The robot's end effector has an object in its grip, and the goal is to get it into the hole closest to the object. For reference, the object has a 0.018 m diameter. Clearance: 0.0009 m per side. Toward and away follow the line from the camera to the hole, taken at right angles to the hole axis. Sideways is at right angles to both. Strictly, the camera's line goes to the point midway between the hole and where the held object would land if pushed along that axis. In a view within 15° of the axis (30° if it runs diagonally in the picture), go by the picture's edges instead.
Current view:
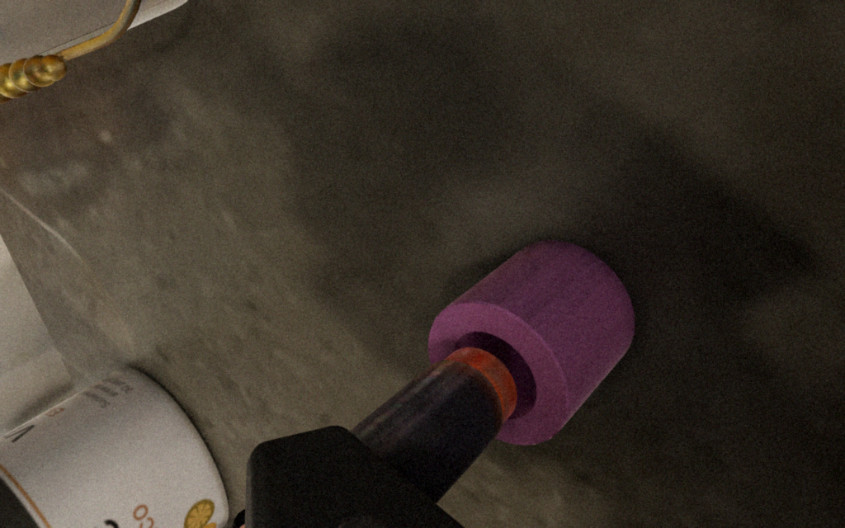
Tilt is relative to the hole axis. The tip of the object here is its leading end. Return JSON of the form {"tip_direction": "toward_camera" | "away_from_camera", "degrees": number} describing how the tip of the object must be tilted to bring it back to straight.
{"tip_direction": "toward_camera", "degrees": 9.2}

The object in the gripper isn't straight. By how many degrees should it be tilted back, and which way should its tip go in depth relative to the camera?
9.2°, tip toward the camera

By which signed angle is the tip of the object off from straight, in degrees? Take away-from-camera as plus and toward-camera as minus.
+9.2°
